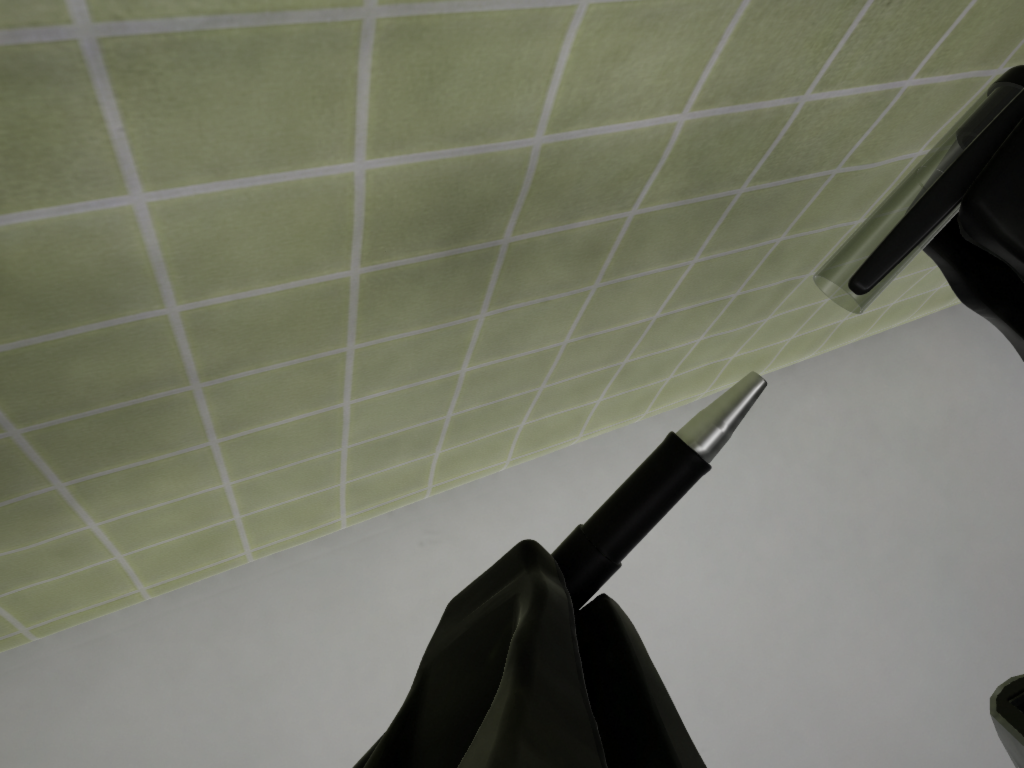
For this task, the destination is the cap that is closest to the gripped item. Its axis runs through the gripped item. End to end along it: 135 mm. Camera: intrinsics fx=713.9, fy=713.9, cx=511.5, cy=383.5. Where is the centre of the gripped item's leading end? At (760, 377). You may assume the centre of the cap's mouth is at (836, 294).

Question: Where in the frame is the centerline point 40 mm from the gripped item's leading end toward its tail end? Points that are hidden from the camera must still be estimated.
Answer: (586, 559)
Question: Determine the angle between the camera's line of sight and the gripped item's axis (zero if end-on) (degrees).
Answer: 83.2 deg
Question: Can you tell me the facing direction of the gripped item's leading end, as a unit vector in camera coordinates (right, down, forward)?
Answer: [0.67, -0.74, -0.11]
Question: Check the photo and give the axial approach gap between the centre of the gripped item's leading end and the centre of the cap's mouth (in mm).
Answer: 19 mm
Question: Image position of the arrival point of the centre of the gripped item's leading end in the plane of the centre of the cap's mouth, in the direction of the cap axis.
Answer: (846, 285)
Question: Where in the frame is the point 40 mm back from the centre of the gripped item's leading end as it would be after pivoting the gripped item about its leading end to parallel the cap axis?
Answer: (588, 560)
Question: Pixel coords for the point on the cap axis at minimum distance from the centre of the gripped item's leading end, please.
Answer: (756, 380)
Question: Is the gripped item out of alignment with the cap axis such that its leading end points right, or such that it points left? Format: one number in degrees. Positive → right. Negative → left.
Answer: 0.5
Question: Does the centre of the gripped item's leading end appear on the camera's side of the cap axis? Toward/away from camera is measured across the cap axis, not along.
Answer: yes
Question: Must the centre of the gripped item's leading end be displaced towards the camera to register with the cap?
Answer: no
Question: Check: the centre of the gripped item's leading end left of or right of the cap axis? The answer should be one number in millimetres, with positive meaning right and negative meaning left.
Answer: 0
